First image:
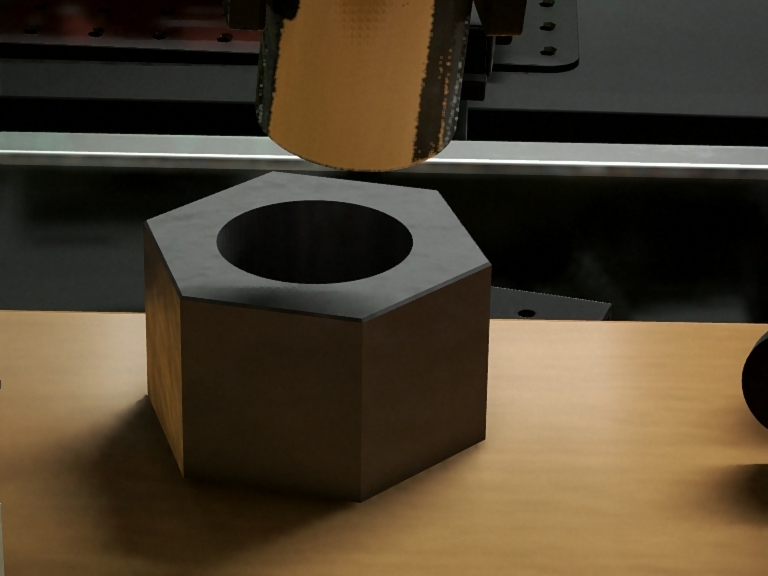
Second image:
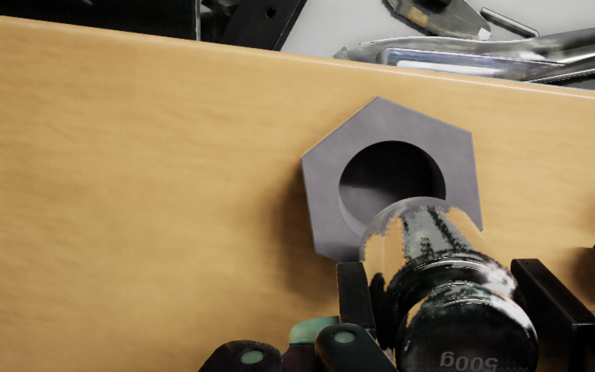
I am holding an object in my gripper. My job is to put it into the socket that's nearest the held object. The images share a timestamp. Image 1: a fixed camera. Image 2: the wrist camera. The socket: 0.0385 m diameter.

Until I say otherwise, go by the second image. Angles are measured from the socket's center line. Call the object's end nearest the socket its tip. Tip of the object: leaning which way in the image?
Left
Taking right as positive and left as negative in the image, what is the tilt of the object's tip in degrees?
-4°
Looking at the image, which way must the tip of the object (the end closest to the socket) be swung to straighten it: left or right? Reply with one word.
right
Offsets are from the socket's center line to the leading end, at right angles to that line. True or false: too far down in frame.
True
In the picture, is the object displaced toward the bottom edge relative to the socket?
Yes
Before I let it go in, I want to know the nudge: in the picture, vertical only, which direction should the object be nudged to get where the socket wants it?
Up
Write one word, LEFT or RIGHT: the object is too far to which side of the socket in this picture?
RIGHT
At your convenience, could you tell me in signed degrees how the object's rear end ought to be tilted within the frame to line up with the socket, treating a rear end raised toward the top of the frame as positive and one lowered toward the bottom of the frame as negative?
+9°
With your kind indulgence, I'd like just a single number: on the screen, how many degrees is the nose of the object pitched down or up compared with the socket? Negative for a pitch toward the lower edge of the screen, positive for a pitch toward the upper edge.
+9°
